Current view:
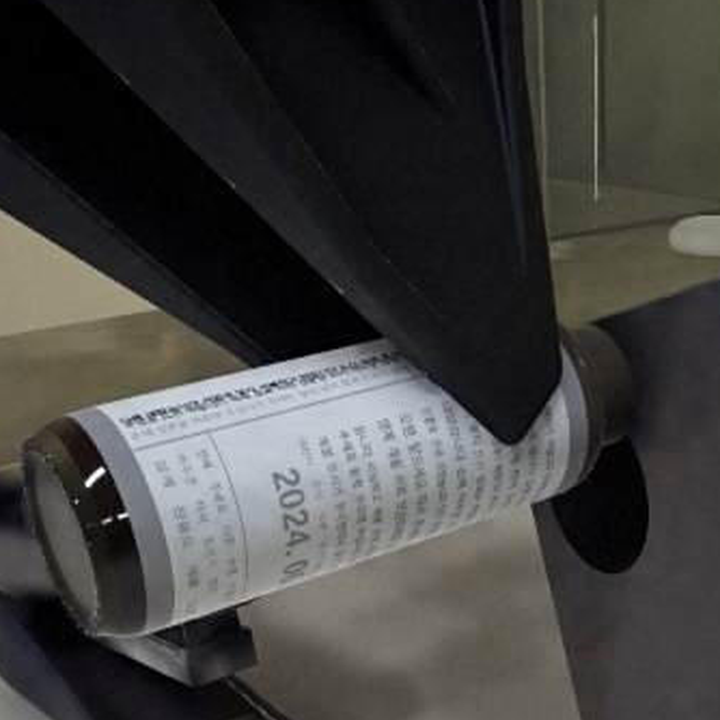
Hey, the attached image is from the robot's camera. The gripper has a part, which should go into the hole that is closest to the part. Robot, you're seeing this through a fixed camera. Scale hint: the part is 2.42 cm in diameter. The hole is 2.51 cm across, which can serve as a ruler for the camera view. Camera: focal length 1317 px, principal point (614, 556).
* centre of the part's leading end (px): (595, 384)
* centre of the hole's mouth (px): (593, 487)
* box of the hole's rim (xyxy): [544, 397, 648, 574]
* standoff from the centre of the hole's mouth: 1.6 mm
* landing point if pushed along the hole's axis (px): (605, 382)

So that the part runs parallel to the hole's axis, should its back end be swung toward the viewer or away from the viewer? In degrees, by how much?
away, 2 degrees

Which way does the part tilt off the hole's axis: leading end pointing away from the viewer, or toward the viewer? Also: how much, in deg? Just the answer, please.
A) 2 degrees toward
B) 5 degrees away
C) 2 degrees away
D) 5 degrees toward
C

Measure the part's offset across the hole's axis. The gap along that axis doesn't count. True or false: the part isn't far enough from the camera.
True

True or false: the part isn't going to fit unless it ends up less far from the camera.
False

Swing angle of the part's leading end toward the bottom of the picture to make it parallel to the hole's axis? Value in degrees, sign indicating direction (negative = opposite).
3

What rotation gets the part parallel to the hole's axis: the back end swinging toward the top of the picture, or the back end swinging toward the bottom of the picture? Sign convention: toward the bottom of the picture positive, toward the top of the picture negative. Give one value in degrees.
-3
